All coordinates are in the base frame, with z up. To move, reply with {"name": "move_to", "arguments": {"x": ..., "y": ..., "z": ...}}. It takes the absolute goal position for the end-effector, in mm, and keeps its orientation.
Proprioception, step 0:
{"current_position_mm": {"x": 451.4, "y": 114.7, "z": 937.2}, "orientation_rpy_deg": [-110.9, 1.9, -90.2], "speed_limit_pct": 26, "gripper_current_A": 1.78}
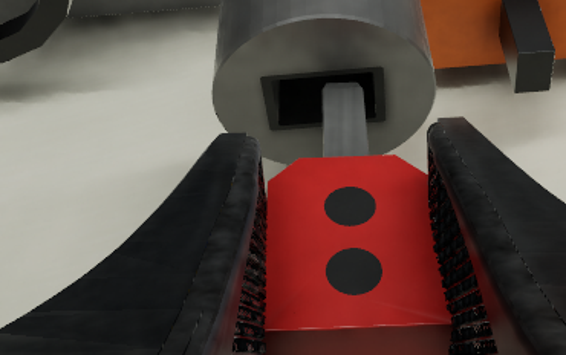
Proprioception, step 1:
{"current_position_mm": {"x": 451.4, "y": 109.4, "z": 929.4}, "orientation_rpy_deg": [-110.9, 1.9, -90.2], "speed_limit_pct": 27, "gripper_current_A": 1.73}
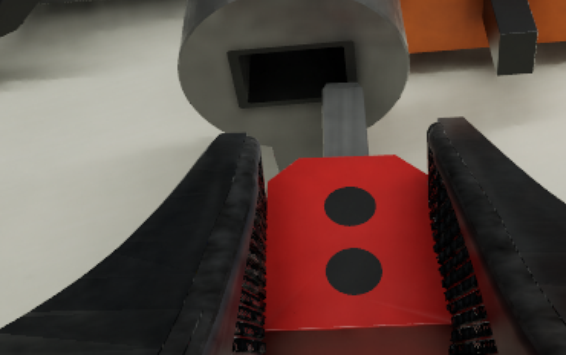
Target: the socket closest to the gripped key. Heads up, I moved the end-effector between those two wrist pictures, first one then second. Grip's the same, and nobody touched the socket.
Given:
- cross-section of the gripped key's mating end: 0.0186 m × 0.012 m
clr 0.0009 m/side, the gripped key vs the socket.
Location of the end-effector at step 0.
{"x": 451.4, "y": 114.7, "z": 937.2}

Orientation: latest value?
[-110.9, 1.9, -90.2]

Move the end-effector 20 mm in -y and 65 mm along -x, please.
{"name": "move_to", "arguments": {"x": 386.4, "y": 89.4, "z": 929.4}}
